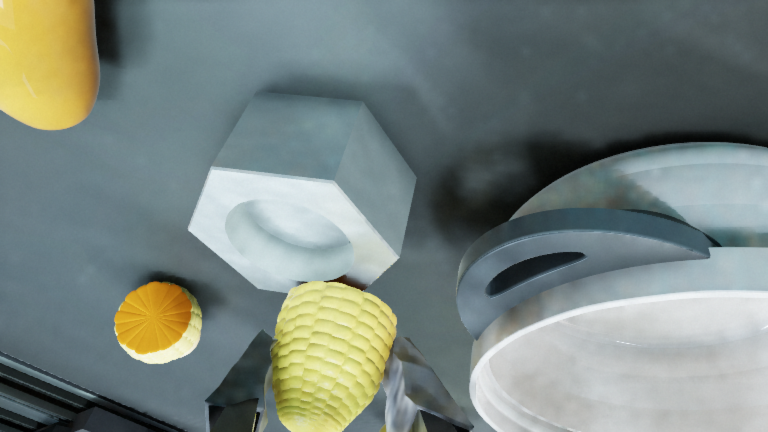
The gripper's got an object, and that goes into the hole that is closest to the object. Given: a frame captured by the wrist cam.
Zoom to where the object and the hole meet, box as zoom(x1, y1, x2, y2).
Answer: zoom(210, 112, 530, 432)
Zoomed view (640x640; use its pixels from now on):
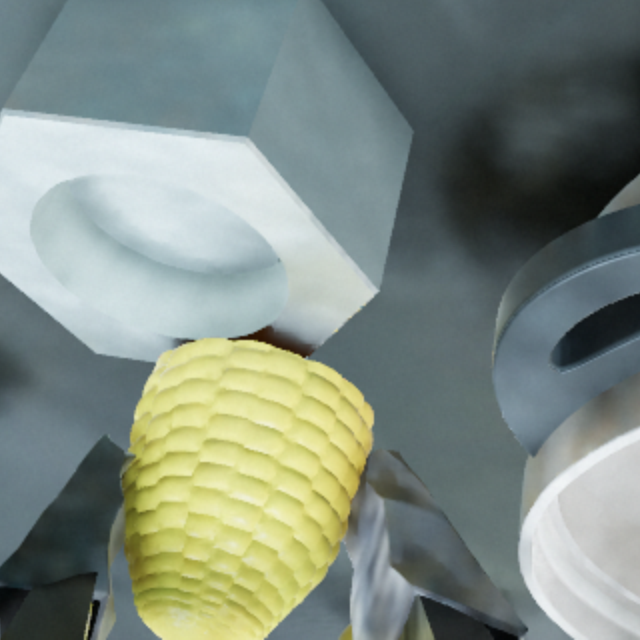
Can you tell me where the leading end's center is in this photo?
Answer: (263, 400)
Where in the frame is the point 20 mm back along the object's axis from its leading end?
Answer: (231, 517)
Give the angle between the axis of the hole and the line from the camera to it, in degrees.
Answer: 56.1
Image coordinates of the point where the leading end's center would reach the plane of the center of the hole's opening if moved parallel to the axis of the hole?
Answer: (269, 380)
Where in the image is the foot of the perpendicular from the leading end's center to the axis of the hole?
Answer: (150, 286)
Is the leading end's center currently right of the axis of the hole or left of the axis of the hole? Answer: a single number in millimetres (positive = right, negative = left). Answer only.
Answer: 22
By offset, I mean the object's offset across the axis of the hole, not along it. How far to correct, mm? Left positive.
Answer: 22 mm
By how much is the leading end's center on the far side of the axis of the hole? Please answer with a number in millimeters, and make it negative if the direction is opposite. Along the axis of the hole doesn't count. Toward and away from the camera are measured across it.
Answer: 22
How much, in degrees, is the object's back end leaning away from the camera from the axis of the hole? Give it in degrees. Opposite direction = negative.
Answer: 0.4
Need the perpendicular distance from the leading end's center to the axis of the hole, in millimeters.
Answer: 31
